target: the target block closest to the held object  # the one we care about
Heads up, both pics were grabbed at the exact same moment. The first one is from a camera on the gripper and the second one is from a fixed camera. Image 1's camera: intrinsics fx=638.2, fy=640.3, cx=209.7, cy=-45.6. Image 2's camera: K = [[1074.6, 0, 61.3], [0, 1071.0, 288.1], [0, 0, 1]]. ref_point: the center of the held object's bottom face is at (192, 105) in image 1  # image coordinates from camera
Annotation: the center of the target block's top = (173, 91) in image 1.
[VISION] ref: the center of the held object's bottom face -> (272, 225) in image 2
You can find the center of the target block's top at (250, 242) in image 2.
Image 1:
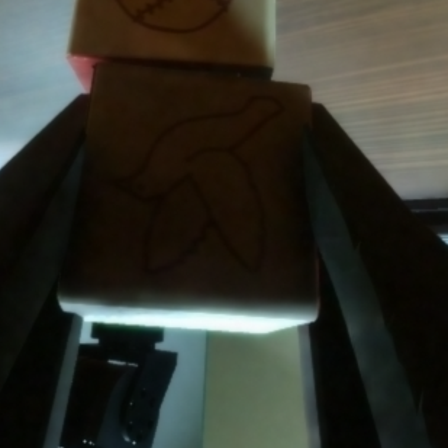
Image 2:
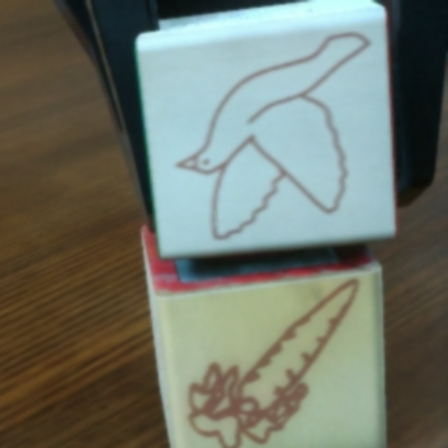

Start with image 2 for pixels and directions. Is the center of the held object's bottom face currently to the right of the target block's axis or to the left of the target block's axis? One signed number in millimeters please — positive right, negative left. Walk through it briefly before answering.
Leading end at (272, 225), target block at (250, 242)
Gap along the axis ≈ 2.1 mm
Pushed straight on, it lands at (273, 239)
Its miss has a component of 22.5 px right
Scale that way ≈ 7.12 px/mm
Offset = 22.5 / 7.12 = 3.2 mm
Answer: 3.2

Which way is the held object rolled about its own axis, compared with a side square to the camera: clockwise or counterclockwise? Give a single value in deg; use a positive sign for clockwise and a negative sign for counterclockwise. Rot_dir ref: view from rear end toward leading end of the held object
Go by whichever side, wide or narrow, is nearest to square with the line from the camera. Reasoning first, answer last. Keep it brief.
Across its leading end, its midline runs from (165, 235) to (383, 215)
Square to the camera, that would run from (165, 235) to (383, 216)
So it's rolled about 1° counterclockwise
Answer: -1

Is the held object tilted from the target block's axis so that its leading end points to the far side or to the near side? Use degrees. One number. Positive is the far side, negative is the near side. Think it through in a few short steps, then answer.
Leading end at (272, 225)
20 mm back along its center line: (261, 85)
If it were straight, that would be at (262, 87)
The difference has a component of 3.6 px to the far side
At about 1.75 px/mm, that's 3.6 / 1.75 = 2.1 mm
Its rear end leans asin(2.1 / 20) = 6° that way, so its leading end points to the near side
Answer: -6

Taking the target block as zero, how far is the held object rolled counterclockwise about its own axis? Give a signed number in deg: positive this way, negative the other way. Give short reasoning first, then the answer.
Across its leading end, its midline runs from (165, 235) to (383, 215)
Matched to the target block, that would run from (165, 239) to (380, 212)
So it's rolled about 8° clockwise
Answer: -8

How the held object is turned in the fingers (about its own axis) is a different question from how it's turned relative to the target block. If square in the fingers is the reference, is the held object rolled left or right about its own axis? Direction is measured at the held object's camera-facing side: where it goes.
Left
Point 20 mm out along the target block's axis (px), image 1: (161, 226)
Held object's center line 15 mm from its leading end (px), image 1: (185, 205)
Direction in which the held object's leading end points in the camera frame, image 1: [0.05, -0.83, 0.55]
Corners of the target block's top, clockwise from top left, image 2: (138, 222), (332, 196), (386, 267), (154, 297)
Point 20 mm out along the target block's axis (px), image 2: (240, 106)
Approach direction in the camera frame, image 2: [0.14, 0.91, 0.39]
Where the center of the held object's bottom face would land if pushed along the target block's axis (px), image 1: (193, 92)

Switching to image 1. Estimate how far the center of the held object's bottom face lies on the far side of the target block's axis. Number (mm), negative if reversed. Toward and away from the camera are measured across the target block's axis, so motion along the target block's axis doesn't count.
-0.2

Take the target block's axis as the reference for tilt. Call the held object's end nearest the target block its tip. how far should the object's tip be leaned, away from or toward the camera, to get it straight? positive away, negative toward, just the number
-6°
